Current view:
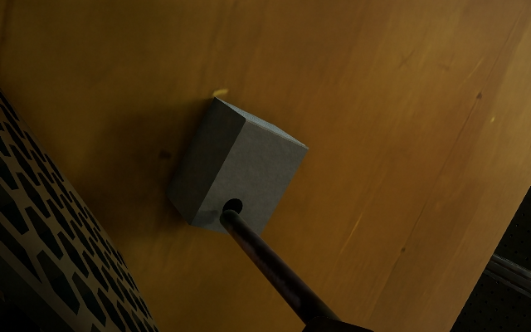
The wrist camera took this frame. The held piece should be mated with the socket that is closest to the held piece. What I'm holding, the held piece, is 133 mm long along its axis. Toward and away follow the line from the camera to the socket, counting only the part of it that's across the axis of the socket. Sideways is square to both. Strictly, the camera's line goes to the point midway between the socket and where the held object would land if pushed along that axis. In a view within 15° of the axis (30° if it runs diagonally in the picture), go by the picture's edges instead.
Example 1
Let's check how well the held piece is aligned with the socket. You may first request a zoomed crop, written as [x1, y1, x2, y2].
[190, 160, 290, 260]
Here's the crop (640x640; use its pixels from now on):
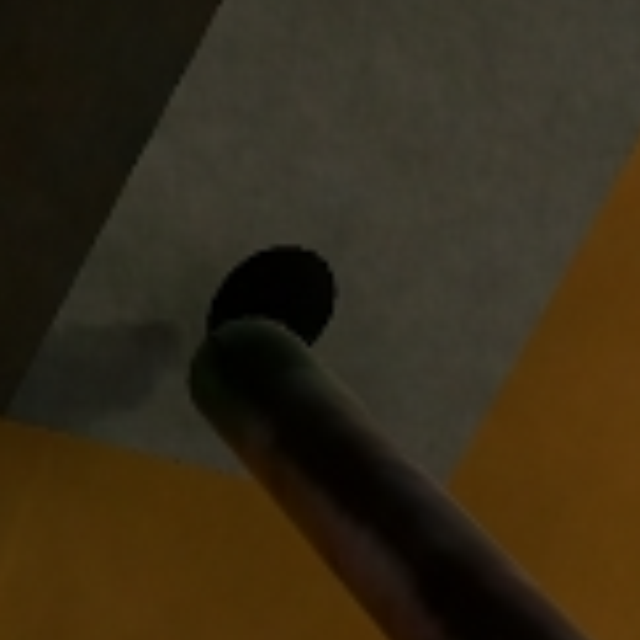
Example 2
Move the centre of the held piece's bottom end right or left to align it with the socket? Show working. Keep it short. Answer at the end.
Leading end at (238, 364), socket at (272, 308)
Gap along the axis ≈ 3.8 mm
Pushed straight in, it lands at (215, 338)
Its miss has a component of 62.6 px left
Scale that way ≈ 13.52 px/mm
Offset = 62.6 / 13.52 = 4.6 mm
Answer: right
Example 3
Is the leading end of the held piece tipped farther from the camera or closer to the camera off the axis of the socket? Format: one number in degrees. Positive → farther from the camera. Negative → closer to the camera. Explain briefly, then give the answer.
If it were straight, the held piece would be seen about 42° from end-on
It's seen about 28° from end-on
Its rear end leans 42 - 28 = 14° closer to the camera, so its leading end points farther from the camera
Answer: 14
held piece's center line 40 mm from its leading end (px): (445, 597)
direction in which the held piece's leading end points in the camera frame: [-0.39, -0.26, 0.88]
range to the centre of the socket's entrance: 22.3 cm
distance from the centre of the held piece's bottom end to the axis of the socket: 4.9 mm
